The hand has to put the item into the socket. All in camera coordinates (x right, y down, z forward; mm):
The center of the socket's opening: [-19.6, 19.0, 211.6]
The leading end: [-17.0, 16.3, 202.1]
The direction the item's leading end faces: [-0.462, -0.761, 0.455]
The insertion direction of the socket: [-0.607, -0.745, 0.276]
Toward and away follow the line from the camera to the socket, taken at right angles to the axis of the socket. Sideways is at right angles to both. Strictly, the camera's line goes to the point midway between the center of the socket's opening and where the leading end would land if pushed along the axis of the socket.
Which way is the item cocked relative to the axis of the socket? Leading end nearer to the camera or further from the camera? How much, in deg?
Further, 10°
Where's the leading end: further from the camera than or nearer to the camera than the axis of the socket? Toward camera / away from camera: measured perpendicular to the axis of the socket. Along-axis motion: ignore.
Nearer
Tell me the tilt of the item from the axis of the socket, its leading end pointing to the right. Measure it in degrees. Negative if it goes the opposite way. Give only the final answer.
8
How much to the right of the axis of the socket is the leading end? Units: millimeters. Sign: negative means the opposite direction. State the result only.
3
